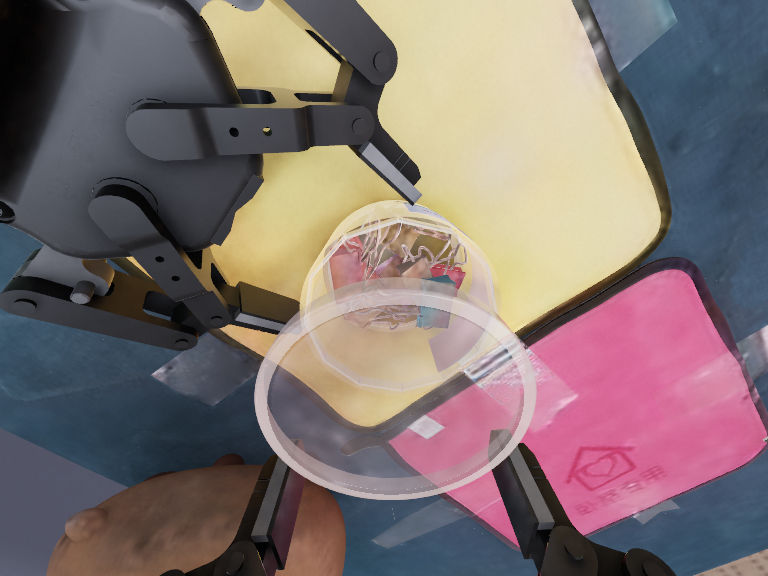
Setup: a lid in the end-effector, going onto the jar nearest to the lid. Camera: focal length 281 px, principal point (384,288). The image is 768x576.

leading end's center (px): (394,396)
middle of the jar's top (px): (401,317)
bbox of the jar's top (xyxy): [304, 221, 496, 390]
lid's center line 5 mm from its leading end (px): (395,406)
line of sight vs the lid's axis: 45.2°
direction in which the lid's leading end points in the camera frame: [-0.01, -0.41, 0.91]
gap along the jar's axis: 33.1 mm
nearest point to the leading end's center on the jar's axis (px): (408,362)
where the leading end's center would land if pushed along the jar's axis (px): (390,345)
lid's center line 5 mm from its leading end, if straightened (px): (395,406)

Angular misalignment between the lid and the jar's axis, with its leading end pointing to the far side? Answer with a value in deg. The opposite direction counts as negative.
-0.2

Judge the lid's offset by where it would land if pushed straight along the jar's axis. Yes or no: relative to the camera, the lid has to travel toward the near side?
Yes

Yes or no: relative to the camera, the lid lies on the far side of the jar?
Yes

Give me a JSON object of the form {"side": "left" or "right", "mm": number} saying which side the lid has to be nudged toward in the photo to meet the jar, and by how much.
{"side": "right", "mm": 6.9}

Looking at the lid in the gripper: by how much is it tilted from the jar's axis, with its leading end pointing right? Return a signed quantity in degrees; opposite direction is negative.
1.1
